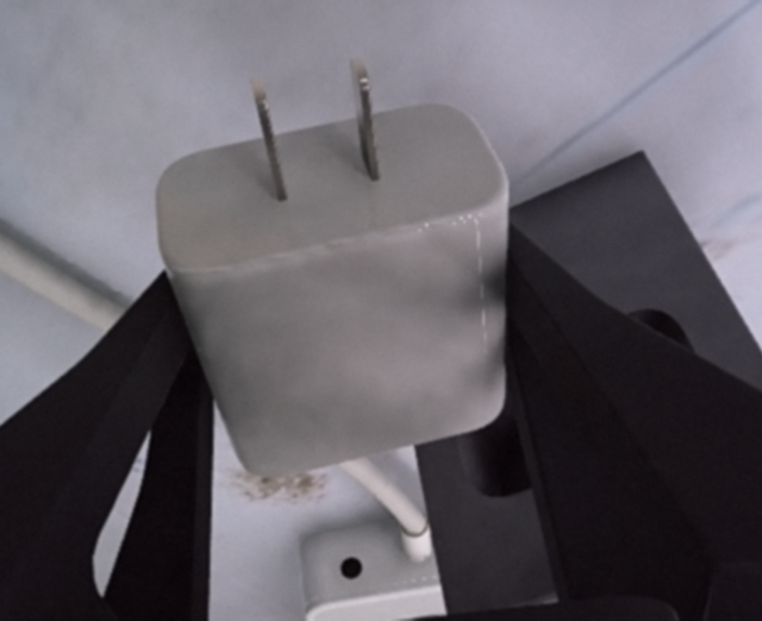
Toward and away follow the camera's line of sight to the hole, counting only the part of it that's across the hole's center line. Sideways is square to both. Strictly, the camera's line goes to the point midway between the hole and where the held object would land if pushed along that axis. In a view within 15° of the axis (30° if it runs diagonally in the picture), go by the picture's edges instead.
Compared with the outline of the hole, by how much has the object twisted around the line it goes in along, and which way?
Anticlockwise, 6°.
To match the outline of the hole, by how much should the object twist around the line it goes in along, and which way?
Clockwise, 6°.
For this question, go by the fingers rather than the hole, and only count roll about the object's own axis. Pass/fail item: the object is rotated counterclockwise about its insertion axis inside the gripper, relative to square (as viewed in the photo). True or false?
True
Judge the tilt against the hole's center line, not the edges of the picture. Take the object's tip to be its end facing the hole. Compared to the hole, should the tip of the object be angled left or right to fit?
Right.
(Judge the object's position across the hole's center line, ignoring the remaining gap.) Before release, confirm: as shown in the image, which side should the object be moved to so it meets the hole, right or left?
Right
